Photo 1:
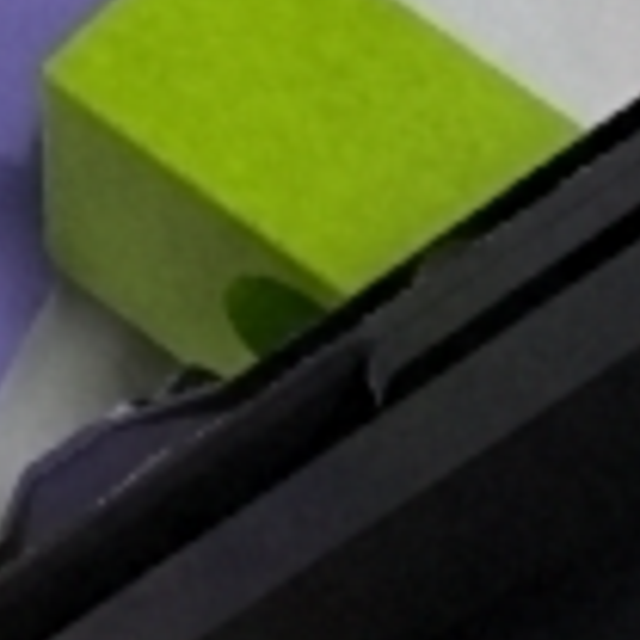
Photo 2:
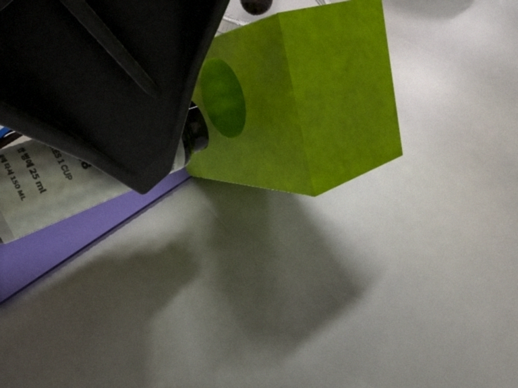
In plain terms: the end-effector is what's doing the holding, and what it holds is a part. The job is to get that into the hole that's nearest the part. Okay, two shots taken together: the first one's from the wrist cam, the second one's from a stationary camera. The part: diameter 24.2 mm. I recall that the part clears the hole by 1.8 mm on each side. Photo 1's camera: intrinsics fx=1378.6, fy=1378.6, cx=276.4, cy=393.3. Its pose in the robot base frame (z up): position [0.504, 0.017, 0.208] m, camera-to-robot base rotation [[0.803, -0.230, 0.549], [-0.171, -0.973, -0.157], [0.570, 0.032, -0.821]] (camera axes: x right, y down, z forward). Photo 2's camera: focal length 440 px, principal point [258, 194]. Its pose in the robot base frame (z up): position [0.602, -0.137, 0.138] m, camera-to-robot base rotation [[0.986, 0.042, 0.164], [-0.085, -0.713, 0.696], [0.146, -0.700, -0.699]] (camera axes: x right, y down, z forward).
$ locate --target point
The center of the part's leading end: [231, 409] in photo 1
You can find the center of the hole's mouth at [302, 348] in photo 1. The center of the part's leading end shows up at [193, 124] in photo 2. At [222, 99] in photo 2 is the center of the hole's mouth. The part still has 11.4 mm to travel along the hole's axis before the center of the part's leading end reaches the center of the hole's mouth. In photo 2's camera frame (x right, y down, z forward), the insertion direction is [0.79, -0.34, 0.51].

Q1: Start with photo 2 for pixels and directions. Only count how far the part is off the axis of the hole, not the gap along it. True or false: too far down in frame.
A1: True
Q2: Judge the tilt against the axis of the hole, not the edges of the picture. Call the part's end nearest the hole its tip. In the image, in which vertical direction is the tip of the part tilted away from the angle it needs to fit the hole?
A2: Up
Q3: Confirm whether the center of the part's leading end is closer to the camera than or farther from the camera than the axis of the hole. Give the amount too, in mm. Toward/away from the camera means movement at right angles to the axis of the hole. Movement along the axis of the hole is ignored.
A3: 3.5 mm farther
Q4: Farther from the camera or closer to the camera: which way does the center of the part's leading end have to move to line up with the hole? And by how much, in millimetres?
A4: 3.5 mm closer
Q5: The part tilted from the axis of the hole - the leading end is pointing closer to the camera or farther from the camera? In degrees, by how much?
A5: 1° closer
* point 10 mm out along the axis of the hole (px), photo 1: [259, 399]
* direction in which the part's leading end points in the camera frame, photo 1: [0.61, -0.72, 0.32]
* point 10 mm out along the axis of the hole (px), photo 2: [196, 106]
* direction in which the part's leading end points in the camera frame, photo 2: [0.78, -0.40, 0.47]
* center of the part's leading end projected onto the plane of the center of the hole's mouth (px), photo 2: [221, 116]
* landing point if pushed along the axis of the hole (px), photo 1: [280, 352]
